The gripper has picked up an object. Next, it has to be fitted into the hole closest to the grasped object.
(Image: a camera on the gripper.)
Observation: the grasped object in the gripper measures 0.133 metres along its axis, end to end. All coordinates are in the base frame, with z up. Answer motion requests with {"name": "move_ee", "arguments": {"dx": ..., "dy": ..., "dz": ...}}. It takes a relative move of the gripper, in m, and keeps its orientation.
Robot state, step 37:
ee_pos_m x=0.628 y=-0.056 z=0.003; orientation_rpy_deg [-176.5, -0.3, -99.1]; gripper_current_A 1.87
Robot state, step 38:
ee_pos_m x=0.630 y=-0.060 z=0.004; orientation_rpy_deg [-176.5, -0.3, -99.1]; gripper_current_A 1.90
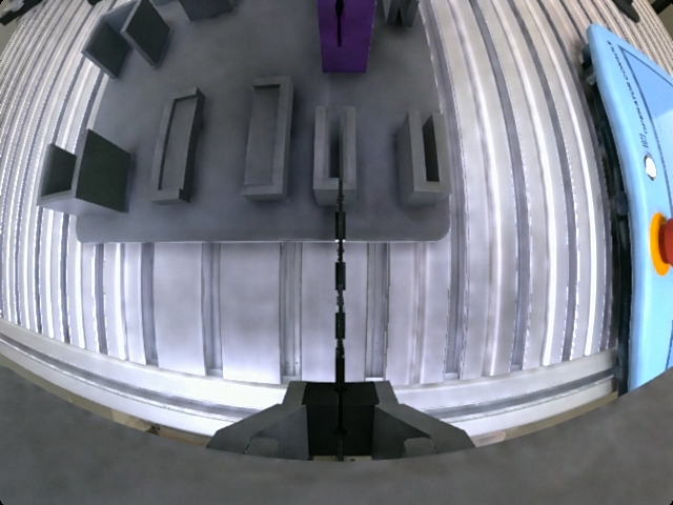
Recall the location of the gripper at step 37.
x=0.628 y=-0.056 z=0.003
